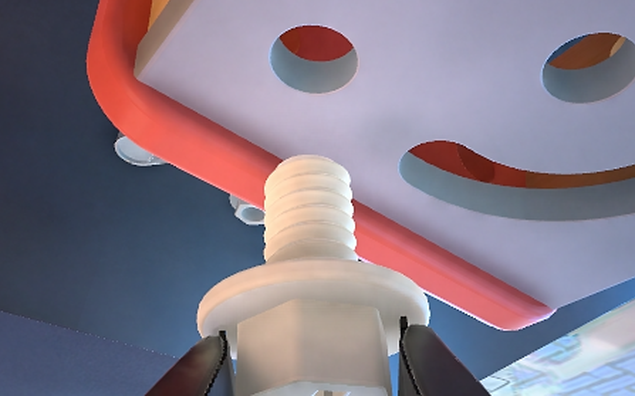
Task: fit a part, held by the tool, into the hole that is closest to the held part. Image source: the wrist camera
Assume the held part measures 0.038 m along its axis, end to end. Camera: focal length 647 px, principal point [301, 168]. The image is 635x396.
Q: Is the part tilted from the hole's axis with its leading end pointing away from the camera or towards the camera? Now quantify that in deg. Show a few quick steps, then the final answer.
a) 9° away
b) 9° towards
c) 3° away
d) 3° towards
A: If it were straight, the part would be seen about 50° from end-on
It's seen about 53° from end-on
Its rear end leans 53 - 50 = 3° away from the camera, so its leading end points towards the camera
Final answer: d
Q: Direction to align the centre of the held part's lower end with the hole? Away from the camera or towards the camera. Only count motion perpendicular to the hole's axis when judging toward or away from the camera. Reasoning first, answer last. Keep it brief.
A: Leading end at [309, 174], hole at [313, 61]
Gap along the axis ≈ 18.7 mm
Pushed straight in, it lands at [318, 97]
Its miss has a component of 34.9 px away from the camera
Scale that way ≈ 4.14 px/mm
Offset = 34.9 / 4.14 = 8.4 mm
Final answer: towards
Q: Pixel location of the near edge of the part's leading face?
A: [312, 149]
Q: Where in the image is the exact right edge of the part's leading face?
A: [347, 174]
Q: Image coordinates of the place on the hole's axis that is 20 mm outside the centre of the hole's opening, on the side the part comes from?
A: [303, 145]
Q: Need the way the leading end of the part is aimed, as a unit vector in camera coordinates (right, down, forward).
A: [-0.03, -0.80, 0.60]
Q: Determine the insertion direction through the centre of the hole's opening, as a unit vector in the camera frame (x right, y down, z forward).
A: [0.09, -0.76, 0.64]
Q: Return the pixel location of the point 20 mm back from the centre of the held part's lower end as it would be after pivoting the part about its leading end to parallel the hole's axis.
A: [297, 277]
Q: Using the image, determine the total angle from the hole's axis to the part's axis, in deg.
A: 8
